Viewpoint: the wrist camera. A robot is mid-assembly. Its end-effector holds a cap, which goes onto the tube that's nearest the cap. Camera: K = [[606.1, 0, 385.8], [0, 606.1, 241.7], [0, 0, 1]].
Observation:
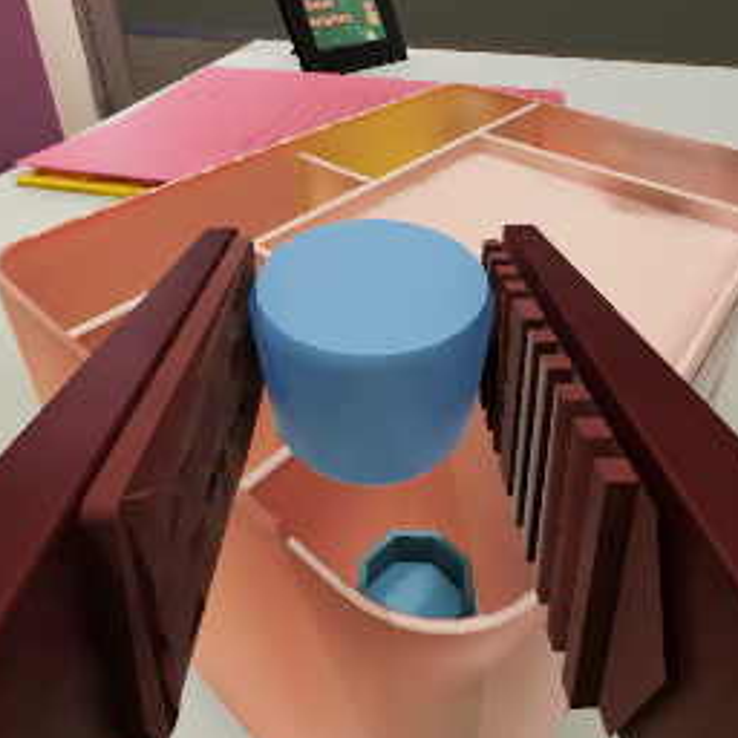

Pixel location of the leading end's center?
(373, 406)
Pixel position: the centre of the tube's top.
(415, 582)
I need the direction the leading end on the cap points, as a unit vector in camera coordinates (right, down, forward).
[-0.01, 0.85, 0.53]
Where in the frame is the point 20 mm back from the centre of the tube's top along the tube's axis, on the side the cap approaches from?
(420, 506)
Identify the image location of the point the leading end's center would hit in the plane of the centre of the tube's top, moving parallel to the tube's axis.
(373, 584)
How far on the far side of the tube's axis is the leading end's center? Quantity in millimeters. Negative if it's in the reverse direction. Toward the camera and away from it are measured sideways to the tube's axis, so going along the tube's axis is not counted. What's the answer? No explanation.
-0.7
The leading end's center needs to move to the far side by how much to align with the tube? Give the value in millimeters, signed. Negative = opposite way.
0.7
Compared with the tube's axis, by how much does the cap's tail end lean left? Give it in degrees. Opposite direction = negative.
0
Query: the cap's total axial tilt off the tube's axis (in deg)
1
